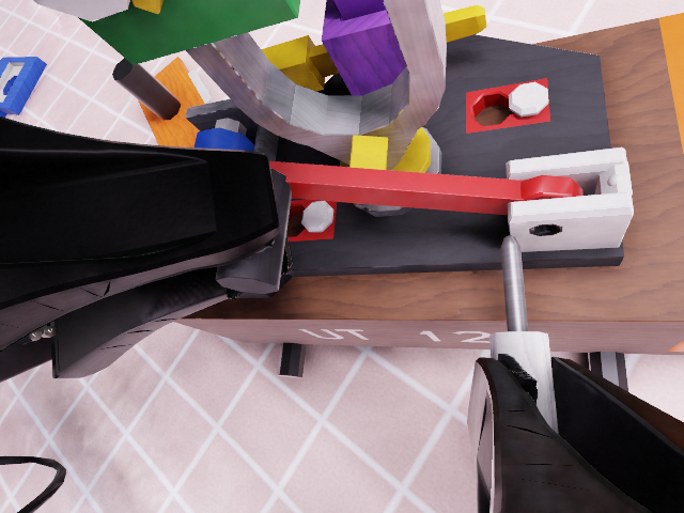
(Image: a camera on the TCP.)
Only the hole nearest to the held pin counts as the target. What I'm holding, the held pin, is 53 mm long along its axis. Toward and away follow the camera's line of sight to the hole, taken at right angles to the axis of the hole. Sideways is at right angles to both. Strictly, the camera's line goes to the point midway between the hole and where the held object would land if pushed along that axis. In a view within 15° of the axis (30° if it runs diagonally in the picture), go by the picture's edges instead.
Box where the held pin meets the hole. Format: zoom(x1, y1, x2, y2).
zoom(440, 210, 580, 350)
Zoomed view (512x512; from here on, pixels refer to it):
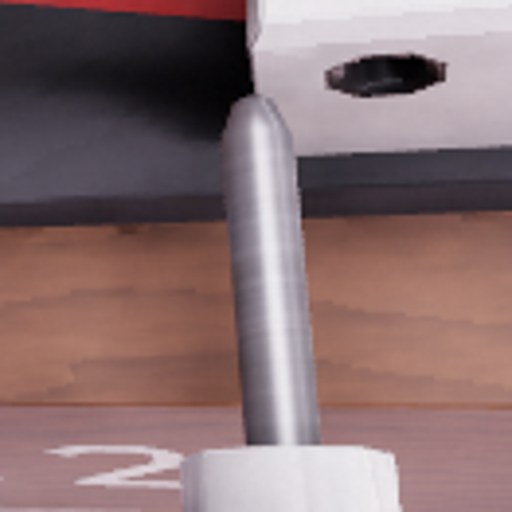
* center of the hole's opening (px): (384, 75)
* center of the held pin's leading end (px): (252, 99)
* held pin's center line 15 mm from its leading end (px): (270, 298)
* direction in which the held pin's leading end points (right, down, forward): [0.02, -0.96, 0.27]
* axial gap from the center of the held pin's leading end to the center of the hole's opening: 1 mm
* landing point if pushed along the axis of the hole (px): (252, 82)

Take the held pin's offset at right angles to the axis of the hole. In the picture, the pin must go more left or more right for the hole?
More right

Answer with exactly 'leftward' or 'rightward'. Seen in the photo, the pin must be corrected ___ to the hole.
rightward

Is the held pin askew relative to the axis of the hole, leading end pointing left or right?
left

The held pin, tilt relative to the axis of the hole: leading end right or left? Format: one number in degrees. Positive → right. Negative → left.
-2.5

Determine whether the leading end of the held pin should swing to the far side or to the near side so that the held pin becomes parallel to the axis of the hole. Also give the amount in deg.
4.6 deg to the far side

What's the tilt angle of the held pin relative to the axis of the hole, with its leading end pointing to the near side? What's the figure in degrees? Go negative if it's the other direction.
4.6
